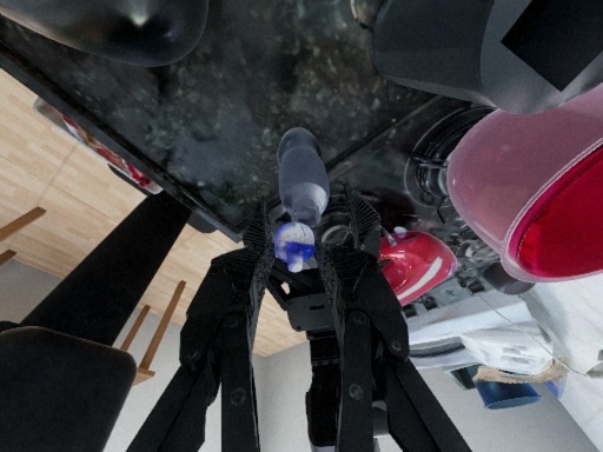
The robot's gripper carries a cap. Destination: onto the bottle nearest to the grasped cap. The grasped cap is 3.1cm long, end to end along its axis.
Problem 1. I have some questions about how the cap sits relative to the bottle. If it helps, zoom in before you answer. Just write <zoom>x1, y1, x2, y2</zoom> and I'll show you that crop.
<zoom>220, 180, 340, 300</zoom>
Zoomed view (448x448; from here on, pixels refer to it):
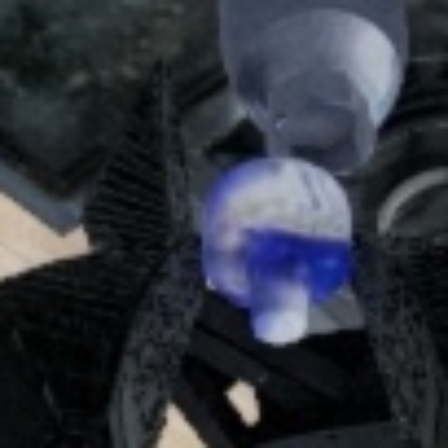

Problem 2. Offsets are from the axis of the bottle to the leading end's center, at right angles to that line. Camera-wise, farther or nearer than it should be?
Farther

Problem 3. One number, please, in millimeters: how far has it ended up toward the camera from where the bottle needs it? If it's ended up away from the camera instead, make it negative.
-4 mm

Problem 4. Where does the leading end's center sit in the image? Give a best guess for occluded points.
(276, 212)

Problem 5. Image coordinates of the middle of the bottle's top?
(320, 141)

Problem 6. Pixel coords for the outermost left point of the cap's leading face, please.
(205, 218)

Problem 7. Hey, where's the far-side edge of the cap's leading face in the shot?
(282, 264)

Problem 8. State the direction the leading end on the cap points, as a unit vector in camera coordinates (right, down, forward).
[-0.04, -0.61, 0.79]

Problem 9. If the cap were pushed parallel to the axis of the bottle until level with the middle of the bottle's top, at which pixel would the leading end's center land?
(274, 158)

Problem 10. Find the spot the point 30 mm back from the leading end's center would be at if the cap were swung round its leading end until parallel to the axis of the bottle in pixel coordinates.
(281, 324)

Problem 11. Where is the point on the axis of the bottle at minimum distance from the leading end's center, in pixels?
(326, 195)
